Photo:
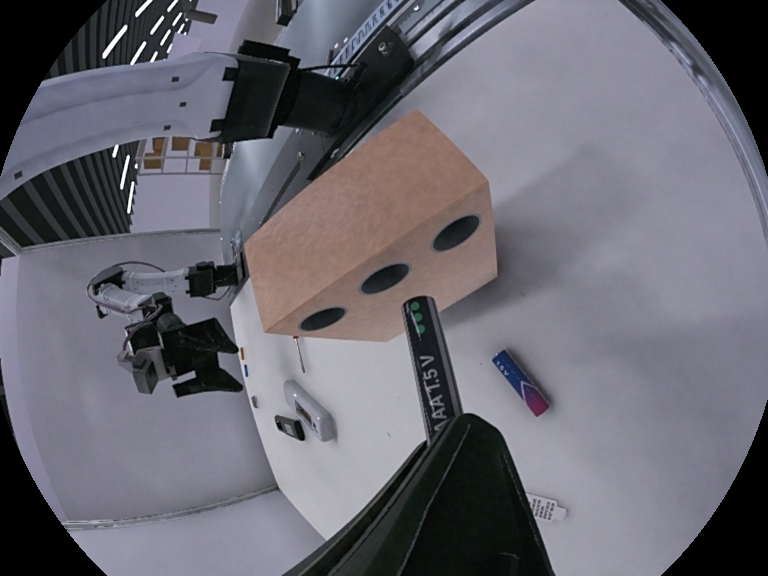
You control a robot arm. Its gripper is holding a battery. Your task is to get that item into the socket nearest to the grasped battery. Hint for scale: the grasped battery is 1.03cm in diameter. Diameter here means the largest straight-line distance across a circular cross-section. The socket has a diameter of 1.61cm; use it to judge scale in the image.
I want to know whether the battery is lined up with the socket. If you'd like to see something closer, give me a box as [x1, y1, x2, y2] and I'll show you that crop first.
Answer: [300, 190, 540, 430]
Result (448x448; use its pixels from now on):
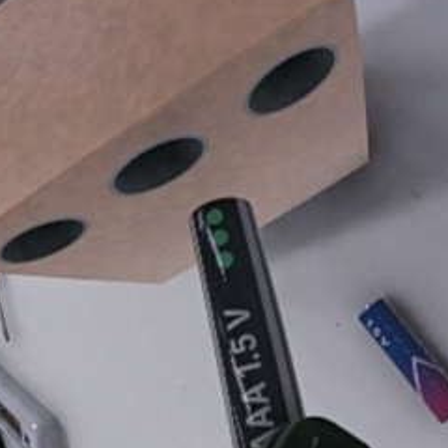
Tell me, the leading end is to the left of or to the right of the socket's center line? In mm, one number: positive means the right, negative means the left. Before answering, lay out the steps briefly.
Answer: Leading end at (220,212), socket at (159,167)
Gap along the axis ≈ 11.5 mm
Pushed straight in, it lands at (188,152)
Its miss has a component of 32.4 px to the right
Scale that way ≈ 6.09 px/mm
Offset = 32.4 / 6.09 = 5.3 mm
Answer: 5.3
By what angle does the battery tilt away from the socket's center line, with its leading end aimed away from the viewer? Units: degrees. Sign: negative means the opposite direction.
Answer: 14
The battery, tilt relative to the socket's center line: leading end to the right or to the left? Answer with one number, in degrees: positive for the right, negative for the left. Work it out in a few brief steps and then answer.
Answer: Leading end at (220,212)
30 mm back along its center line: (263,401)
If it were straight, that would be at (309,384)
The difference has a component of 48.7 px to the left
At about 7.15 px/mm, that's 48.7 / 7.15 = 6.8 mm
Its tail end leans asin(6.8 / 30) = 13° that way, so its leading end points to the right
Answer: 13
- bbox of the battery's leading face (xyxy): [188, 193, 252, 228]
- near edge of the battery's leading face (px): (215,195)
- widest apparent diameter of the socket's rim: 98 px
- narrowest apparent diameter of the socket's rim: 39 px
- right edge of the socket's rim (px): (203,144)
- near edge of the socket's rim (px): (148,149)
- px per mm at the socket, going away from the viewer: 2.4
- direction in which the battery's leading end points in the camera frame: [-0.14, -0.82, 0.55]
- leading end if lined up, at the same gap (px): (190,227)
